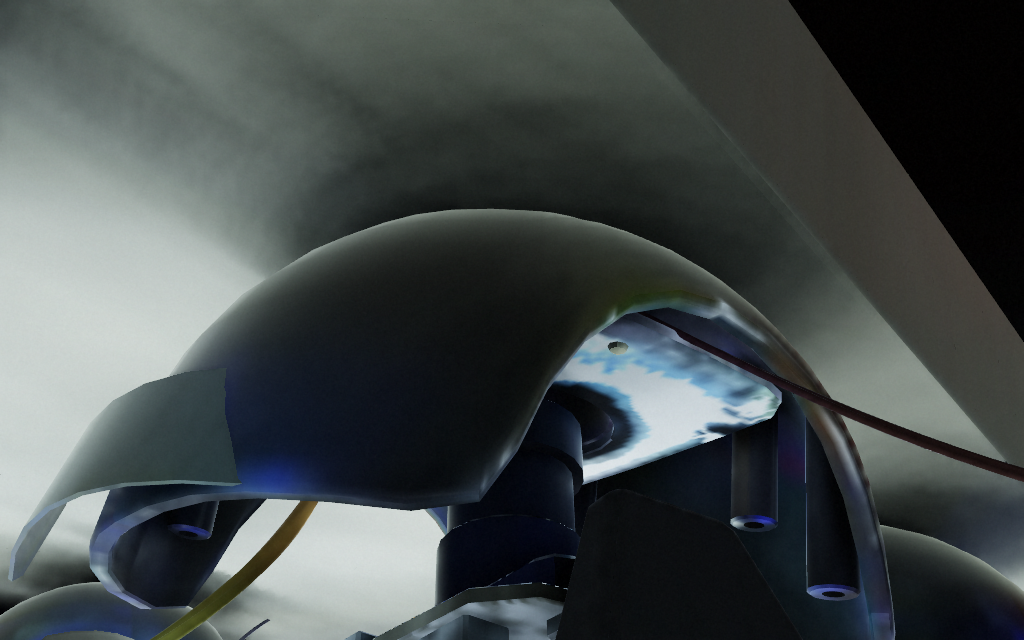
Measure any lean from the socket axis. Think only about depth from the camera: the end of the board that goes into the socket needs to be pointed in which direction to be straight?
Toward the camera
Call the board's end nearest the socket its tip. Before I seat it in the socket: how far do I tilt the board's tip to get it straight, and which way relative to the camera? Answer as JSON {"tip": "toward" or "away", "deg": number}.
{"tip": "toward", "deg": 12}
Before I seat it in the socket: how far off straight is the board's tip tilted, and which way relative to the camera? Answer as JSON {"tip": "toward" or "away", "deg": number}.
{"tip": "away", "deg": 12}
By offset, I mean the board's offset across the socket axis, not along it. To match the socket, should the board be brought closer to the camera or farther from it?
Farther
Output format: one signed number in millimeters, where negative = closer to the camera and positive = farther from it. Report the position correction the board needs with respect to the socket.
5.6
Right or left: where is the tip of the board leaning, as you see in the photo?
left
